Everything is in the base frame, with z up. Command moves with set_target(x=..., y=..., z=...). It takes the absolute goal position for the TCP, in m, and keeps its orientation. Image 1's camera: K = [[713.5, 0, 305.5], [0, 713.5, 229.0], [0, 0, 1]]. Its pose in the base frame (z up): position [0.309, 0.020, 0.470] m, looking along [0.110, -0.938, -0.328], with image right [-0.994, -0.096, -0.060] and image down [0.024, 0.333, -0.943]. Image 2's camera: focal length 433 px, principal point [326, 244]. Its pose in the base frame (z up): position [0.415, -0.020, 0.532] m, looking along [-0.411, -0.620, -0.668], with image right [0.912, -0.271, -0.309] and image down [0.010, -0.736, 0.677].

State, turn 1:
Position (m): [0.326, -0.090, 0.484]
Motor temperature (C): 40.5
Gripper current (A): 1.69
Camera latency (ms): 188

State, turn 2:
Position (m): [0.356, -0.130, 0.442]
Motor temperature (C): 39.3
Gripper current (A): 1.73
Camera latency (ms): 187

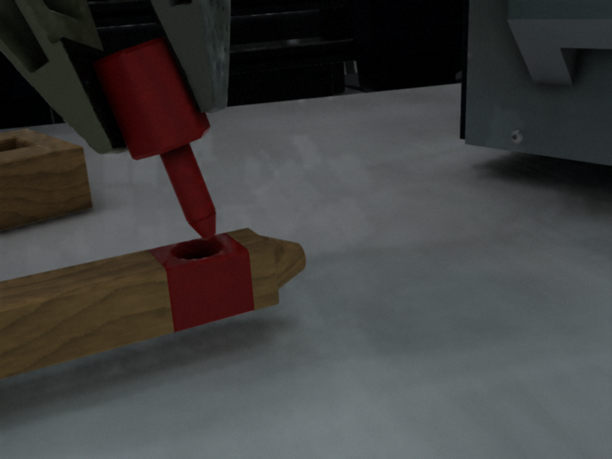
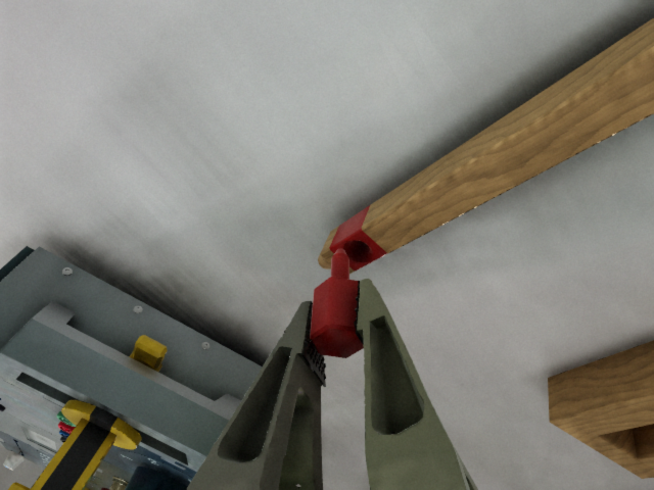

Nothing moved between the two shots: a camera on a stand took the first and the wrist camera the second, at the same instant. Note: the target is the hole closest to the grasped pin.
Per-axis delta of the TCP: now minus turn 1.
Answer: [0.030, -0.040, -0.042]
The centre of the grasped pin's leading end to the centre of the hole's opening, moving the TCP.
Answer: set_target(x=0.361, y=-0.135, z=0.437)
